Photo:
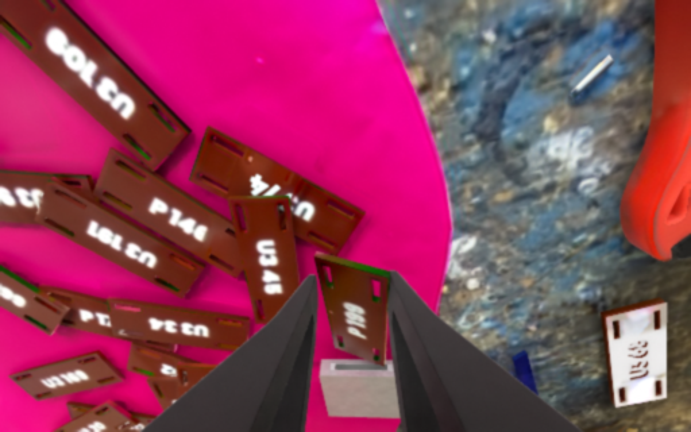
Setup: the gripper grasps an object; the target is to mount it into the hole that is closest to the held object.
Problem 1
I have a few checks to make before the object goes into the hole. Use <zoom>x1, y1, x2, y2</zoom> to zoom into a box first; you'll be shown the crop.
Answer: <zoom>230, 200, 460, 430</zoom>
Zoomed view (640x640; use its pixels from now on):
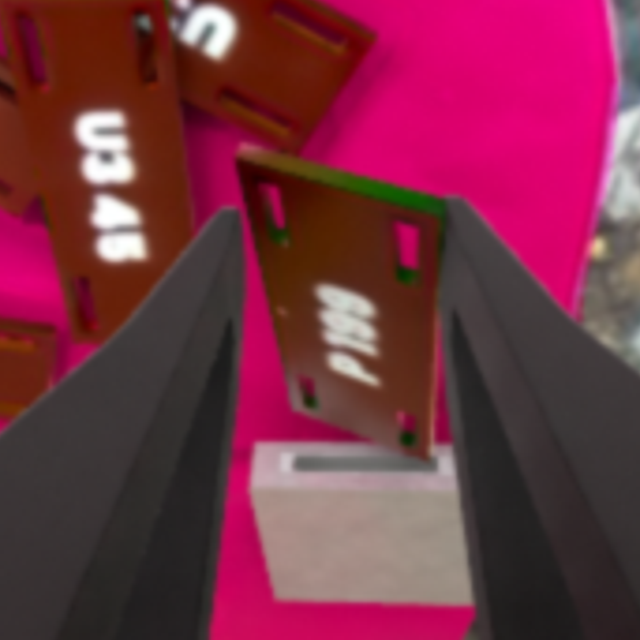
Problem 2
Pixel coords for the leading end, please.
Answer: (361, 429)
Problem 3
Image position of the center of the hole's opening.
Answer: (365, 463)
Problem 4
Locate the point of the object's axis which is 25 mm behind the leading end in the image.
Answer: (355, 371)
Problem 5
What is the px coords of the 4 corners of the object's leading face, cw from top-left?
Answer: (297, 397), (433, 449), (429, 462), (292, 409)
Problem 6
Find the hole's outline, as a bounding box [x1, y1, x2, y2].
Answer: [292, 454, 438, 473]
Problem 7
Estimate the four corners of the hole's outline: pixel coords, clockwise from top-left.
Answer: (294, 454), (437, 456), (438, 473), (292, 471)
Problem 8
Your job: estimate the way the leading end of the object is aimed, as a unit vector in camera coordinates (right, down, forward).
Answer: [0.07, 0.73, 0.68]
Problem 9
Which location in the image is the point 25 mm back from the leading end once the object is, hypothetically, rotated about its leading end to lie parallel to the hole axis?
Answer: (356, 354)
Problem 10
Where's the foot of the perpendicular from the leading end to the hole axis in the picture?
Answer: (363, 439)
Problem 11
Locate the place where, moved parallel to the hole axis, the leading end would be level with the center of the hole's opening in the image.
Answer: (362, 453)
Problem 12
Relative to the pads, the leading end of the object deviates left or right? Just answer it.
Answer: Right
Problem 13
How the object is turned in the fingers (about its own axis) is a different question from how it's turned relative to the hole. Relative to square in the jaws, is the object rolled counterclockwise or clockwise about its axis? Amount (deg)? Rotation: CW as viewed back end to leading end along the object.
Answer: 21° clockwise
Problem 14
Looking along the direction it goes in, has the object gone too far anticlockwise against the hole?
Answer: No
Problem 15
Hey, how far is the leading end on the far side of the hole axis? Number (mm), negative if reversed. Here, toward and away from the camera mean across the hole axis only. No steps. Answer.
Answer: 2.1
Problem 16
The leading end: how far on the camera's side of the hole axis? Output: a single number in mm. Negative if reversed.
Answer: -2.1
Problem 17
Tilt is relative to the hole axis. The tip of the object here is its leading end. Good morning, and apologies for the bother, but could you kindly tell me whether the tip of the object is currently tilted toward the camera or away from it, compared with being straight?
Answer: Away
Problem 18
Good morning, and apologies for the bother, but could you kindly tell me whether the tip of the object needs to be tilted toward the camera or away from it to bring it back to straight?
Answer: Toward
